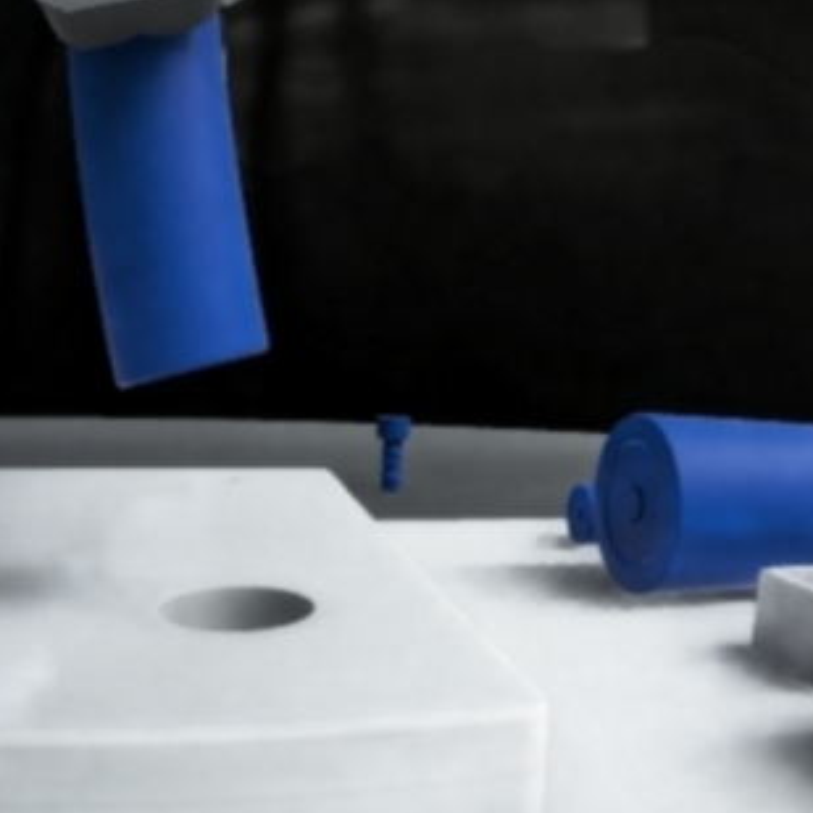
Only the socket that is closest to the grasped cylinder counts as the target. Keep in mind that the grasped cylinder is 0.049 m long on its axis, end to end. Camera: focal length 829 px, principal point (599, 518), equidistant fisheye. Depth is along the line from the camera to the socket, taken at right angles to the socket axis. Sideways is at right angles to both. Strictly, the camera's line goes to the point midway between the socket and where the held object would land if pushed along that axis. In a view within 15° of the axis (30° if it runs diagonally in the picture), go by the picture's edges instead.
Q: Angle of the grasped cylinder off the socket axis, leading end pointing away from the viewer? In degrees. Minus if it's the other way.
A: 0
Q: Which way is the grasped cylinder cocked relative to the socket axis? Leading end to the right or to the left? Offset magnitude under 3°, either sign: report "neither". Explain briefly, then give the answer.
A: Leading end at (193, 369)
30 mm back along its center line: (148, 85)
If it were straight, that would be at (222, 80)
The difference has a component of 72.7 px to the left
At about 9.45 px/mm, that's 72.7 / 9.45 = 7.7 mm
Its back end leans asin(7.7 / 30) = 15° that way, so its leading end points to the right
=> right
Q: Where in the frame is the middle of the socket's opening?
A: (235, 606)
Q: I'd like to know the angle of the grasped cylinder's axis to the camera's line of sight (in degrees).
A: 90°
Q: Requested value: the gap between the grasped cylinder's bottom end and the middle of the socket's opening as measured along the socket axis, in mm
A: 24.4 mm
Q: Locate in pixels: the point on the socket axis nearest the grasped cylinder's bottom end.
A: (237, 370)
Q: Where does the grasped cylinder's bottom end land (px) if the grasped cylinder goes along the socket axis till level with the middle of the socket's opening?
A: (194, 607)
